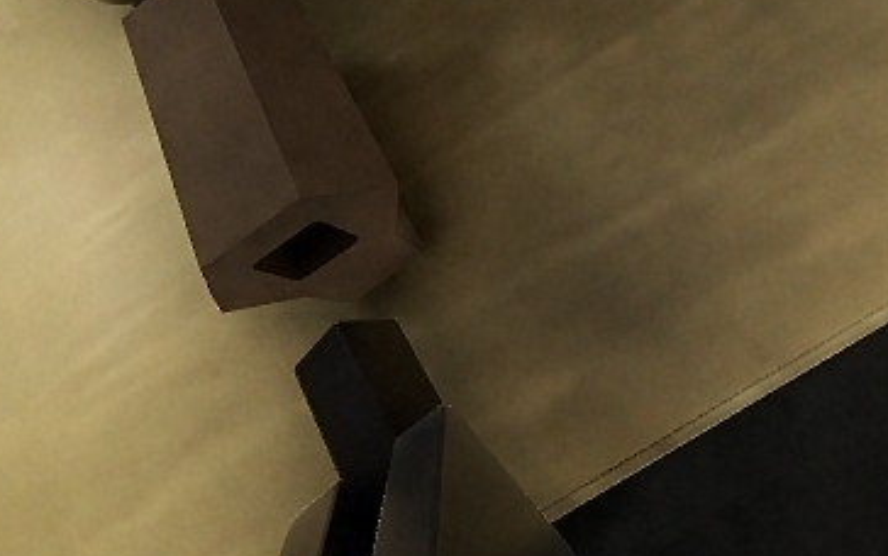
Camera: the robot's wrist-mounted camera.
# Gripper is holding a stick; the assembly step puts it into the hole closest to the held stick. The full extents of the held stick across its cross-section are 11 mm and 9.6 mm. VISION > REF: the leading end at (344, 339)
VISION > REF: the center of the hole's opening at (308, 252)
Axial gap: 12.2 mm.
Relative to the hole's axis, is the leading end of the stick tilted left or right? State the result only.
Left
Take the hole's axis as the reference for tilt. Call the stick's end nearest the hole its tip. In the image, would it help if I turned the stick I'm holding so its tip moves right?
Yes
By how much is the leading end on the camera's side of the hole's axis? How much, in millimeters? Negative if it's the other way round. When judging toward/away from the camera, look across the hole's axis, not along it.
-0.1
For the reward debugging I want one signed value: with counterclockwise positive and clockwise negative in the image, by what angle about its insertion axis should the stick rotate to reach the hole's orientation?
-17°
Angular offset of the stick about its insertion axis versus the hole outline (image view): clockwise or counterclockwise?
counterclockwise
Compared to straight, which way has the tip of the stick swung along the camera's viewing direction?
Away from the camera
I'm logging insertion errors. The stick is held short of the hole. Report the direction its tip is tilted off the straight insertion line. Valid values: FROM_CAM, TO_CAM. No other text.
FROM_CAM
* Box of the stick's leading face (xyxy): [288, 312, 397, 368]
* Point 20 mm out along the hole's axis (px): (370, 401)
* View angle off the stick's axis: 69°
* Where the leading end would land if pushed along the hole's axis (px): (308, 252)
